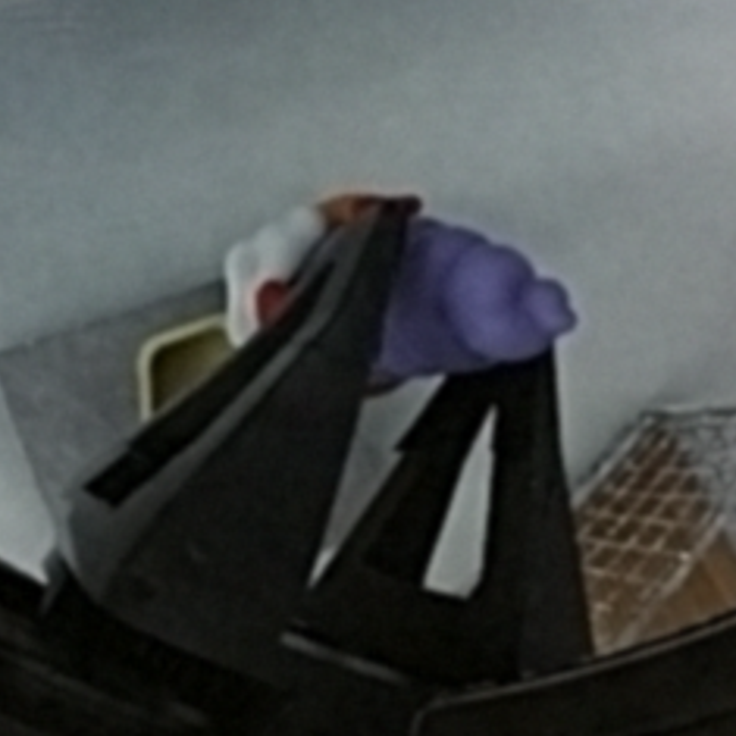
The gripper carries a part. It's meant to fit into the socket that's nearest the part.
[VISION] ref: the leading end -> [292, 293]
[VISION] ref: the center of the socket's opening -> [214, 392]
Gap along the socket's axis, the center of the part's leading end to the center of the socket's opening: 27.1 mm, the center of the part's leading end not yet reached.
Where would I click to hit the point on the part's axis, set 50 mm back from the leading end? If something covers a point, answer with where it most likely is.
[363, 294]

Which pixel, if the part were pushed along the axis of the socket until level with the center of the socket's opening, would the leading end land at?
[266, 304]

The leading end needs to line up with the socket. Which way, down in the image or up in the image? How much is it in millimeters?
down, 28.8 mm

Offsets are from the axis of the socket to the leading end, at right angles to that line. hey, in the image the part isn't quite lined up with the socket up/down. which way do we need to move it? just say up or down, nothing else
down

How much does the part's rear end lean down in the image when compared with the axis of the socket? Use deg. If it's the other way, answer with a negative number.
8

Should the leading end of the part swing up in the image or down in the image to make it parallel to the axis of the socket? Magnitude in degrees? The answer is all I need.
down, 8°

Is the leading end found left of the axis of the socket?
no
